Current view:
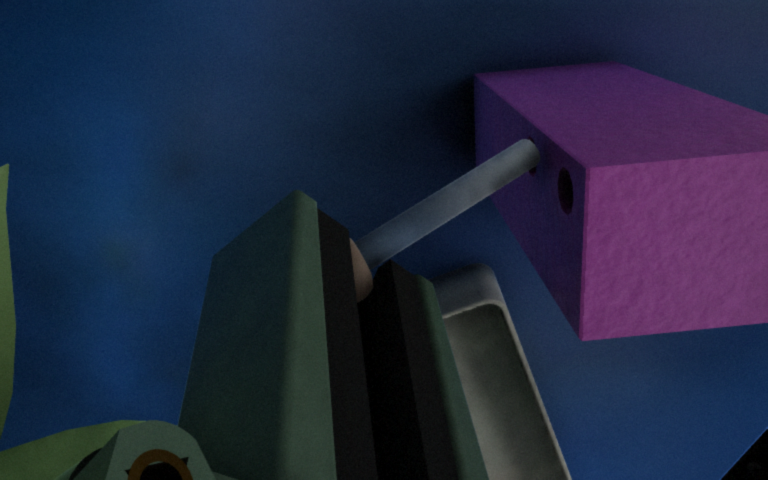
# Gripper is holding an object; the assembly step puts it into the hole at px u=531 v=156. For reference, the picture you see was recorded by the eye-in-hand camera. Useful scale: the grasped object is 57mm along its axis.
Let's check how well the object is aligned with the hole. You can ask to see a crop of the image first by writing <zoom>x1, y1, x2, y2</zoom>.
<zoom>390, 70, 630, 310</zoom>
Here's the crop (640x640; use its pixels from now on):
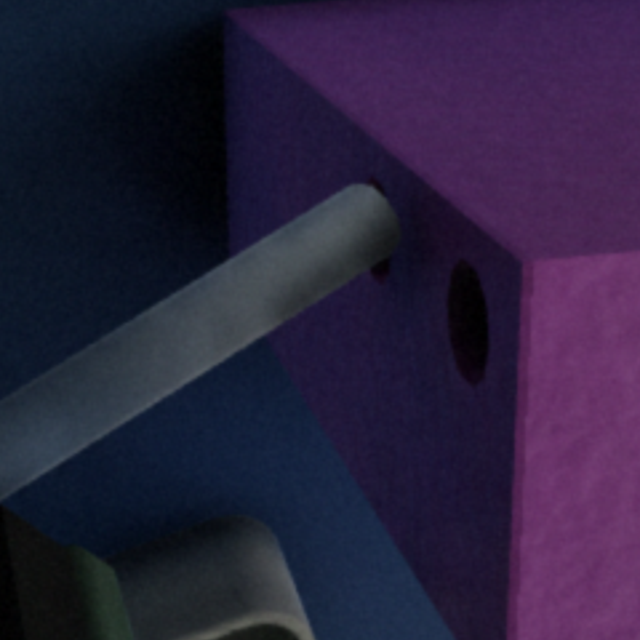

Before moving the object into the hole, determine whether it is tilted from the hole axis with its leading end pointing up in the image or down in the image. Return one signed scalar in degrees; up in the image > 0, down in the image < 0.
+24

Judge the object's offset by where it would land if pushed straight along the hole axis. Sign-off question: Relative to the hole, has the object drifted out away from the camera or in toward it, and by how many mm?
In toward the camera, 9.0 mm

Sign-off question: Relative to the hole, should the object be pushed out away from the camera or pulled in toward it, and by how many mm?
Out away from the camera, 9.0 mm

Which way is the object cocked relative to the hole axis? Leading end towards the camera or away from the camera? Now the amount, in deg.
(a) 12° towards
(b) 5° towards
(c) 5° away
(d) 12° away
d

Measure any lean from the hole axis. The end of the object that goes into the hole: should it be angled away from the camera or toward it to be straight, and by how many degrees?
Toward the camera, 12°
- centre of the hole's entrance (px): (376, 230)
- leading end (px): (381, 213)
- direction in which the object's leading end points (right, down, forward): [0.85, -0.51, 0.17]
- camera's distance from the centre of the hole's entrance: 14.4 cm
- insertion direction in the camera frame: [1.00, -0.10, 0.02]
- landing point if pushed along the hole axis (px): (406, 211)
